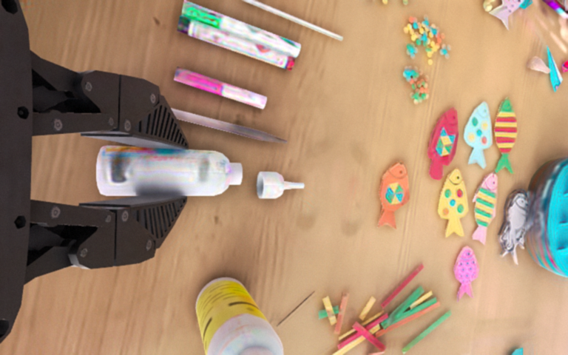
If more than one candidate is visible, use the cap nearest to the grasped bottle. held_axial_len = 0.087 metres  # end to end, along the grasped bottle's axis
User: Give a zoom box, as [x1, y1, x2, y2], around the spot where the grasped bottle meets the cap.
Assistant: [180, 100, 330, 250]
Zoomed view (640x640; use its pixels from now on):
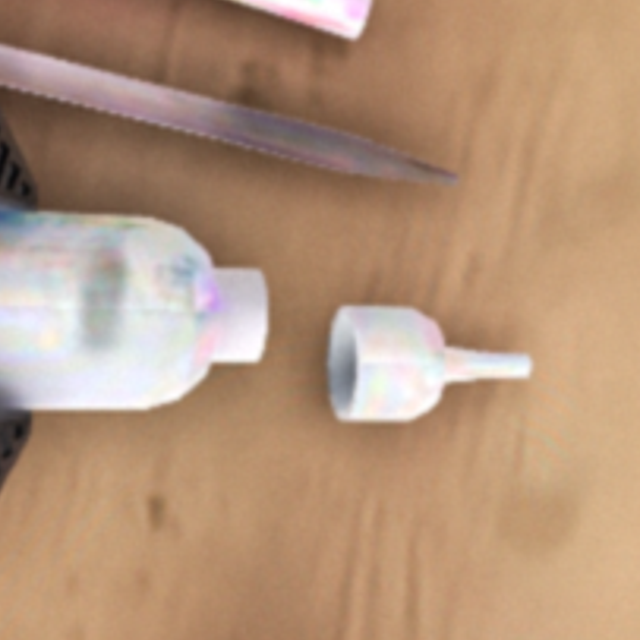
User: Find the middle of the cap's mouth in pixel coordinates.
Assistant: (343, 363)
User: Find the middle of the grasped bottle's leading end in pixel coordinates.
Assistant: (256, 315)
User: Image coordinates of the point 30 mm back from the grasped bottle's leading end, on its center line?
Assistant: (70, 311)
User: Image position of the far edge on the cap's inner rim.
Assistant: (329, 362)
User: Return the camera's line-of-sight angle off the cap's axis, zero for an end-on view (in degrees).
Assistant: 73°
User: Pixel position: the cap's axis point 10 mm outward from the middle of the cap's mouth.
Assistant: (286, 362)
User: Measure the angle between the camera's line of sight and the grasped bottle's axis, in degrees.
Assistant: 77°
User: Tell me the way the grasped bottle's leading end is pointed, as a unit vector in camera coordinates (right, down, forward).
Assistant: [0.93, 0.02, 0.37]
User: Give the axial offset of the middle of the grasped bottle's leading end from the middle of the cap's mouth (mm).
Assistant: 15.9 mm
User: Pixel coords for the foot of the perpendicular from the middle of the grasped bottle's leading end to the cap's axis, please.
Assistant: (252, 361)
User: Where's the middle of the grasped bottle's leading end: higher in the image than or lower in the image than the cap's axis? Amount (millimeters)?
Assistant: higher, 7.7 mm
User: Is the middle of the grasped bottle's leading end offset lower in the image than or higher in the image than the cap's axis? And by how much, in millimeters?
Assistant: higher, 7.7 mm
